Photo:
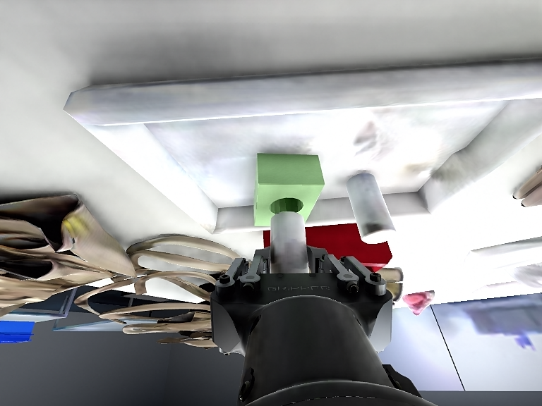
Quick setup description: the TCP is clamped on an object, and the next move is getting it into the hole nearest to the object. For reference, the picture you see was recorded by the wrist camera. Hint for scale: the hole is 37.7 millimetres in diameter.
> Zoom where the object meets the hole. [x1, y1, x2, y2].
[230, 190, 340, 300]
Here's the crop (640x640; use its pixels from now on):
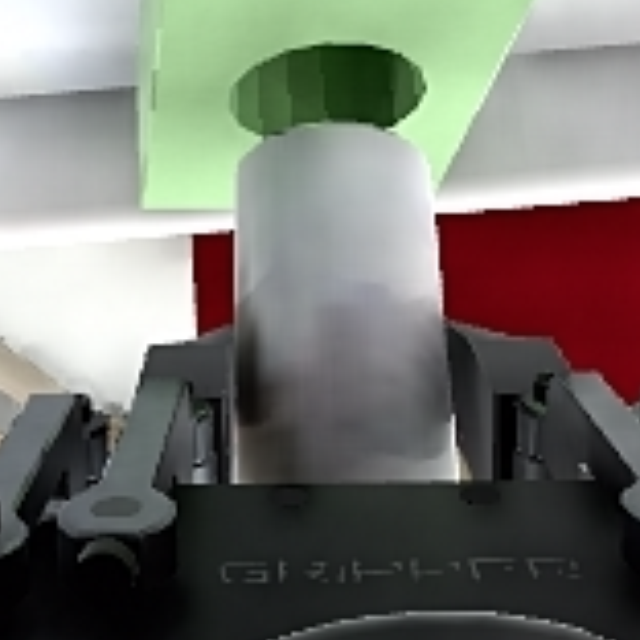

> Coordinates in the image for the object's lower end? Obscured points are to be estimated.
(331, 163)

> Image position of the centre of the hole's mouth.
(327, 97)

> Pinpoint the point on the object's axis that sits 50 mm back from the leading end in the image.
(344, 432)

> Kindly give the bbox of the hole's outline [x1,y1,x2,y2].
[227, 42, 427, 144]

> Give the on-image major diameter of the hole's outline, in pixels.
200 px

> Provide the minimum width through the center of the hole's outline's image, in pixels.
101 px

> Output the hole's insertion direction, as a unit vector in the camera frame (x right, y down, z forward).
[-0.06, -0.85, 0.53]

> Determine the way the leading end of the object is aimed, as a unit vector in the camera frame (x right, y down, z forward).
[-0.01, -0.85, 0.53]

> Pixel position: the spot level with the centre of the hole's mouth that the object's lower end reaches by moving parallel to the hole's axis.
(323, 92)

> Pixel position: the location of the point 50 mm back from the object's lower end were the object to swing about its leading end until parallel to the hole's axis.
(361, 431)
